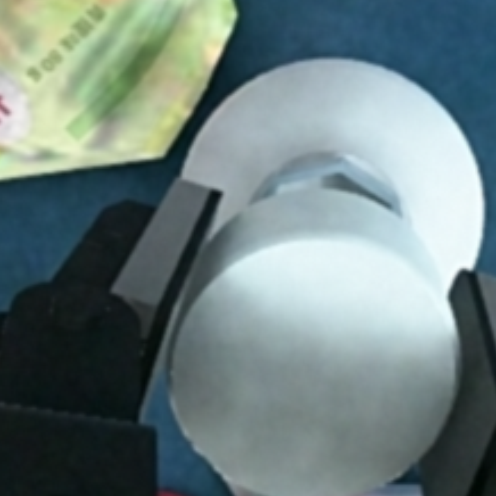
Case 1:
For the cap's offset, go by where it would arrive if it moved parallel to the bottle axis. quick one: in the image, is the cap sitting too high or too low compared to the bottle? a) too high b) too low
b

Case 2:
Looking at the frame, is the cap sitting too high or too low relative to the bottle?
Too low

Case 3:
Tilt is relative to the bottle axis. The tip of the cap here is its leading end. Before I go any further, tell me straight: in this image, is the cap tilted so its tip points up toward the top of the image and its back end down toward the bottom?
Yes
